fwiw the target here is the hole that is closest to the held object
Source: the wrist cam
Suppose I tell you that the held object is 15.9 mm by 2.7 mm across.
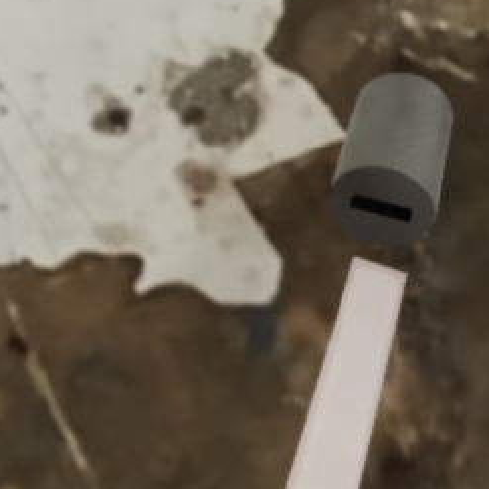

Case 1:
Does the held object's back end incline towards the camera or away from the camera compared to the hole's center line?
towards

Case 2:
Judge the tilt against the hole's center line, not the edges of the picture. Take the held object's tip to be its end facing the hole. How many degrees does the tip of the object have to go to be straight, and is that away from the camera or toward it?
4°, toward the camera

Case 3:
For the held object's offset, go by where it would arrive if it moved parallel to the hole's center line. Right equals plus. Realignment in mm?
-3.7 mm

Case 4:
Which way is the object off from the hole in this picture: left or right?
right

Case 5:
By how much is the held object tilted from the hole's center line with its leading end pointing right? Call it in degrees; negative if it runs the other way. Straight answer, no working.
1

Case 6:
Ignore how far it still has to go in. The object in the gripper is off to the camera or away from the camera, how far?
Away from the camera, 7.5 mm.

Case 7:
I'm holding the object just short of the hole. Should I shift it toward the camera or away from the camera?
I should shift it toward the camera.
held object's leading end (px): (379, 268)
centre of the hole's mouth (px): (380, 208)
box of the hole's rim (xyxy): [349, 193, 412, 222]
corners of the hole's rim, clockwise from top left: (352, 193), (412, 209), (409, 222), (349, 206)
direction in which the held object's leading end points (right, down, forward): [0.28, -0.50, 0.82]
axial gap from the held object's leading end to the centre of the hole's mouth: 17.1 mm
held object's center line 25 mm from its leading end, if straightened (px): (364, 333)
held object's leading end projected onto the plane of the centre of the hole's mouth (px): (388, 228)
